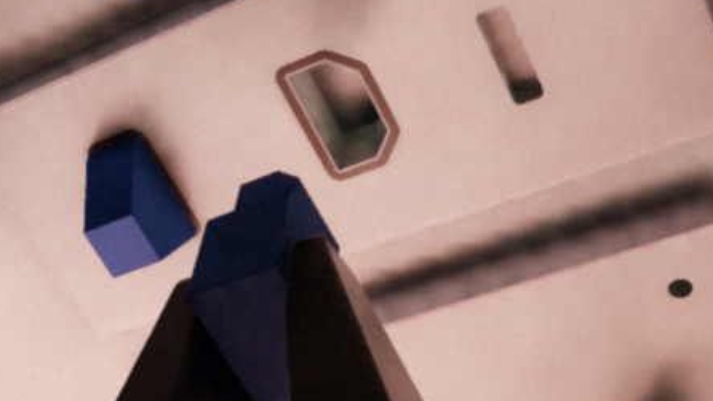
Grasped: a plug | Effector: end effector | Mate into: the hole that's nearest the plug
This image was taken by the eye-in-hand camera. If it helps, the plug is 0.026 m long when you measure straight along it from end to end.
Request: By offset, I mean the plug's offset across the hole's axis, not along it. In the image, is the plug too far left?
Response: Yes

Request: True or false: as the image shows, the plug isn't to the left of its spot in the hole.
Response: False

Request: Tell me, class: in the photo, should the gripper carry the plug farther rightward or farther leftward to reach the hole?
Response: It should carry it farther rightward.

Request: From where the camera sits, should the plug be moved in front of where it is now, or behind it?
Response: in front
